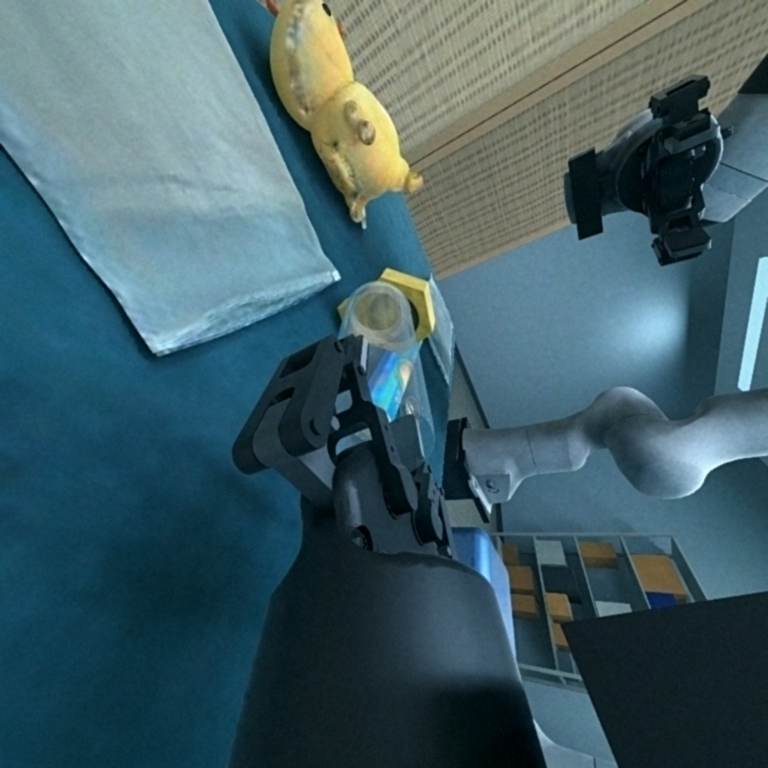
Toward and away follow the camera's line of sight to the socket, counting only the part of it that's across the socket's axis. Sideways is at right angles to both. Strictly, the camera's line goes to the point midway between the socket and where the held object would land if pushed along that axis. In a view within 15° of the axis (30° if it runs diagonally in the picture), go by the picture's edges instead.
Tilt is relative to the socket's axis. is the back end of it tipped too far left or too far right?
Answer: right
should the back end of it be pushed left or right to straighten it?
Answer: left
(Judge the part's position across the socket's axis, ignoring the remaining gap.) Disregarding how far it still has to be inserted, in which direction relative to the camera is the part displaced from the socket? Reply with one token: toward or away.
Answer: toward
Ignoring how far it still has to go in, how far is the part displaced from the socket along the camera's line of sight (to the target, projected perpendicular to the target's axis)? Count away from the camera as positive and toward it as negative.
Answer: -6.8 mm
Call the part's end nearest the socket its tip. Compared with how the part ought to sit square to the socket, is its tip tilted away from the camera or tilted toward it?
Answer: Away from the camera
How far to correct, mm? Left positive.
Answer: -19.6 mm
